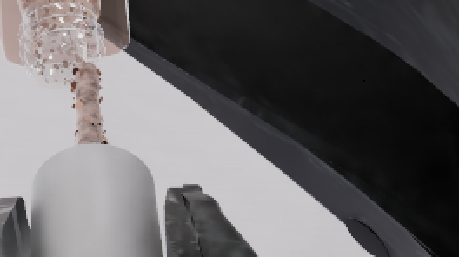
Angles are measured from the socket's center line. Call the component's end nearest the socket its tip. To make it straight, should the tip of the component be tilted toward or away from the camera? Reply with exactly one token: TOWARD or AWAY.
TOWARD

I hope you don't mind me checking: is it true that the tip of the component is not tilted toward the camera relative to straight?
Yes

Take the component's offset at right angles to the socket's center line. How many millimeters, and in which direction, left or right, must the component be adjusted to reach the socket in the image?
3.0 mm, left

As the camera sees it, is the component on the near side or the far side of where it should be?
the near side
